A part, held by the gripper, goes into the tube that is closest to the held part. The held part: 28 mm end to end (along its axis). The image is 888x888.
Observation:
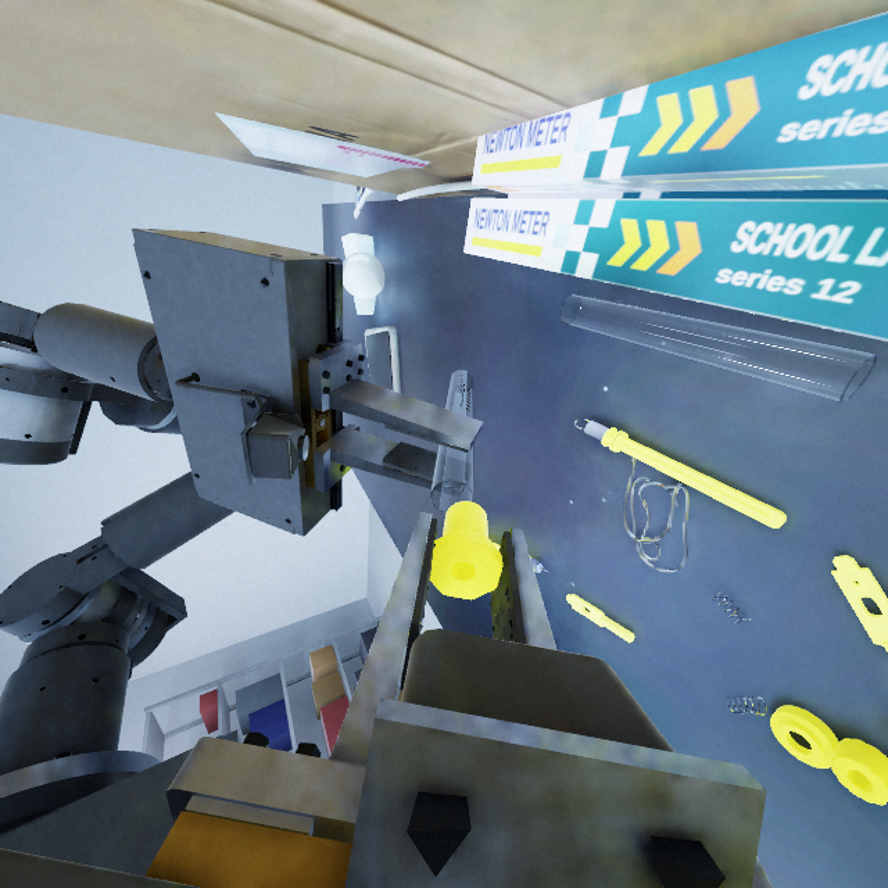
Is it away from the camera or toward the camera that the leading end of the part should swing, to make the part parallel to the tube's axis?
Toward
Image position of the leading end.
[466, 518]
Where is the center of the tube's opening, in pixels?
[452, 498]
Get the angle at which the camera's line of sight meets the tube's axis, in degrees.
39 degrees
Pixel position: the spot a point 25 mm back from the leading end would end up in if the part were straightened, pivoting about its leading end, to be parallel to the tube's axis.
[464, 570]
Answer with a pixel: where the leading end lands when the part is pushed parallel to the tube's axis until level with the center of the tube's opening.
[466, 492]
